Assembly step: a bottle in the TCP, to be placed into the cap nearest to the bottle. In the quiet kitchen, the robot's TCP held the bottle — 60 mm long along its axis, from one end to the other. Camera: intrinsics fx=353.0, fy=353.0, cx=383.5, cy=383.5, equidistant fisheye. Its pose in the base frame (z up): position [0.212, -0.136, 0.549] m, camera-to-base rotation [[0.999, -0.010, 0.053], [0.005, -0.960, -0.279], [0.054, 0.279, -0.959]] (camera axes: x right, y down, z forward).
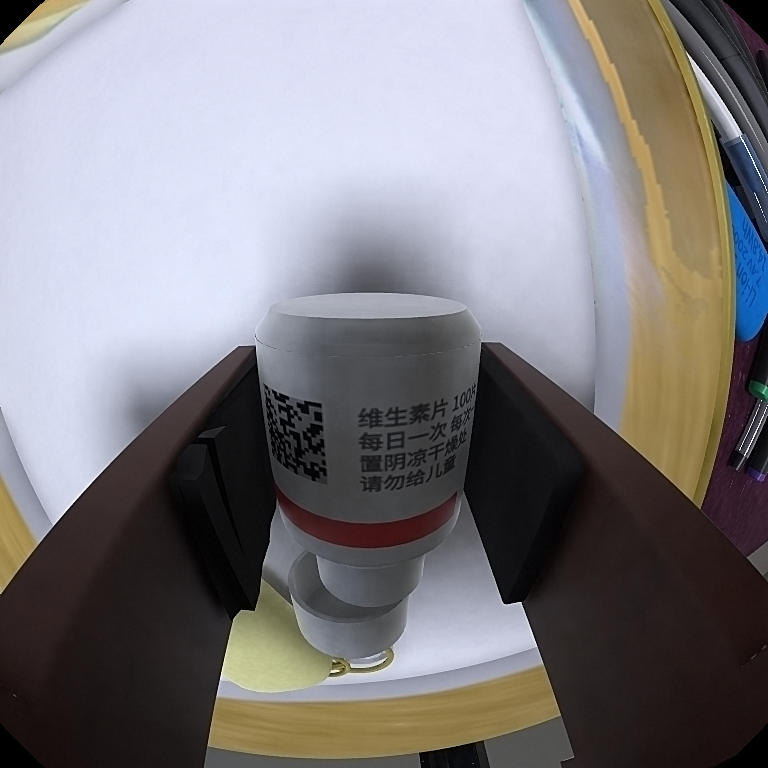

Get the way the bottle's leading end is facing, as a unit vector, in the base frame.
[0.00, -1.00, -0.07]
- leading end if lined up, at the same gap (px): [347, 562]
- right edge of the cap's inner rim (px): [404, 572]
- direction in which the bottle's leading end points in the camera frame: [-0.01, 0.94, 0.35]

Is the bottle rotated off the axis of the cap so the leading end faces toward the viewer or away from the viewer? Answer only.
away

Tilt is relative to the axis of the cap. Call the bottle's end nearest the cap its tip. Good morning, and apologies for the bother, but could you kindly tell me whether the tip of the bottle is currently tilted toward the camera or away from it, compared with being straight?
Away

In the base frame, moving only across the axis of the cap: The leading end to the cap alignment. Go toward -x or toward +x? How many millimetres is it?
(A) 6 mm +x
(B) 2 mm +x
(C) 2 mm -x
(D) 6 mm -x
D
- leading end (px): [370, 565]
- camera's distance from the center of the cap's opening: 9.2 cm

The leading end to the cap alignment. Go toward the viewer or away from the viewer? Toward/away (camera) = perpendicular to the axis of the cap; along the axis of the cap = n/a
away

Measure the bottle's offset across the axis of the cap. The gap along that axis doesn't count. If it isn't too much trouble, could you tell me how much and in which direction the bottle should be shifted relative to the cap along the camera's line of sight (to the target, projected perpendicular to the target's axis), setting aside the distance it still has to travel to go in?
1 mm away from the camera
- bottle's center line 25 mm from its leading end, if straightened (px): [369, 478]

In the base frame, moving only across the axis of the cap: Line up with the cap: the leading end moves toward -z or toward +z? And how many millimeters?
1 mm -z
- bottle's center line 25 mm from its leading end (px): [369, 483]

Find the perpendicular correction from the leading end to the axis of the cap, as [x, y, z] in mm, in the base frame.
[-5.5, 0.0, -1.0]

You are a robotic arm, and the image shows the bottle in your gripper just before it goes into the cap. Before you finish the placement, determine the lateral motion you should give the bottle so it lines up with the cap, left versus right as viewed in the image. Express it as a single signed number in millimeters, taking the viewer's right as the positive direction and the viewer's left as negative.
-5 mm

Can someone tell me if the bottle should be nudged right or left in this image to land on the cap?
It should be nudged left.
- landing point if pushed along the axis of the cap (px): [371, 577]
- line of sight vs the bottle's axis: 40°
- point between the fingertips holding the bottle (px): [370, 411]
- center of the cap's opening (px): [348, 575]
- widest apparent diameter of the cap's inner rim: 112 px
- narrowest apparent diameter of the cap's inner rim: 79 px

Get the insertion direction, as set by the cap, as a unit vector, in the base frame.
[0.00, -1.00, 0.00]
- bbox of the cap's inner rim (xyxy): [293, 539, 404, 618]
